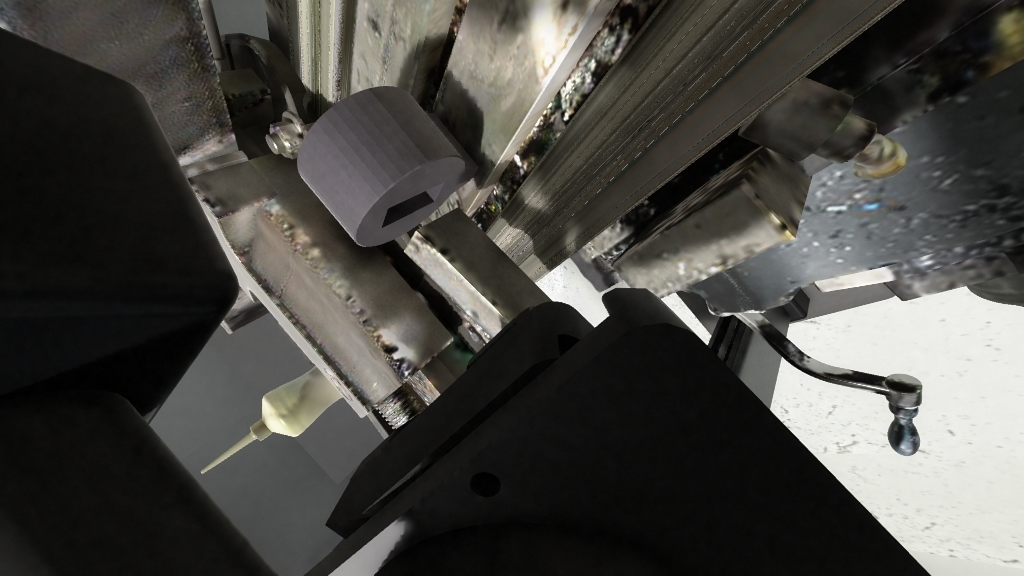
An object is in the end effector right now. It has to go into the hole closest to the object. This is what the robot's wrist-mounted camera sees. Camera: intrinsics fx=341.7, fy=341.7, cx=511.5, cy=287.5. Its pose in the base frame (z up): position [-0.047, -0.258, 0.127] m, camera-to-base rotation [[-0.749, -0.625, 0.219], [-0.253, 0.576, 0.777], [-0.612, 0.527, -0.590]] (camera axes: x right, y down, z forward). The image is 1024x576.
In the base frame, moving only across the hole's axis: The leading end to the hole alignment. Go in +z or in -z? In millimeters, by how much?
3.5 mm -z
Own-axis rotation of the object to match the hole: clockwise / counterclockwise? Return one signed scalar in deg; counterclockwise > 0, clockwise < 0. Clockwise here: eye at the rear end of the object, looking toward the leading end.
+12.7
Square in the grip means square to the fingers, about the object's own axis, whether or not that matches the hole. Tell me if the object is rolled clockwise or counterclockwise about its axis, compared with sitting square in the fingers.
Counterclockwise
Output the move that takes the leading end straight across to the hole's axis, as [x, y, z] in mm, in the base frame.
[1.5, 4.7, -3.5]
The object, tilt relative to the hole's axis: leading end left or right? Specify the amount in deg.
5.7 deg left
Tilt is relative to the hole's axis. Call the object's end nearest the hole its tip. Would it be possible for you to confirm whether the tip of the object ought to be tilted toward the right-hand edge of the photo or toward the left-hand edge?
It ought to be tilted toward the right-hand edge.
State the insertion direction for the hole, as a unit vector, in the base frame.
[0.95, -0.31, 0.00]
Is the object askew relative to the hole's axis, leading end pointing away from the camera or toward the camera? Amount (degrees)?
0.5 deg toward
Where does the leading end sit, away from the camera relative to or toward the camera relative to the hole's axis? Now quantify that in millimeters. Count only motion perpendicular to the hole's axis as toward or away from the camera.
6.0 mm toward
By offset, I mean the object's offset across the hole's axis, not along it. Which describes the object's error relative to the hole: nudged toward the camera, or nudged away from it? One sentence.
It's nudged toward the camera.
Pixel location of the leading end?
[432, 227]
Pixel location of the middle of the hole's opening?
[413, 204]
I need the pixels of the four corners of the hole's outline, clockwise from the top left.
[388, 208], [445, 181], [434, 201], [381, 228]
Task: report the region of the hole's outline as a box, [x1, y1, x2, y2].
[381, 181, 445, 228]
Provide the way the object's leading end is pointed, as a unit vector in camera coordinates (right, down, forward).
[-0.71, -0.70, -0.04]
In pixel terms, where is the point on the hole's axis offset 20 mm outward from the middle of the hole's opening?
[441, 238]
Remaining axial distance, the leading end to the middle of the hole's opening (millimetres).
15.0 mm
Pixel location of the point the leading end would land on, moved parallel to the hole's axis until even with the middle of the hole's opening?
[410, 201]
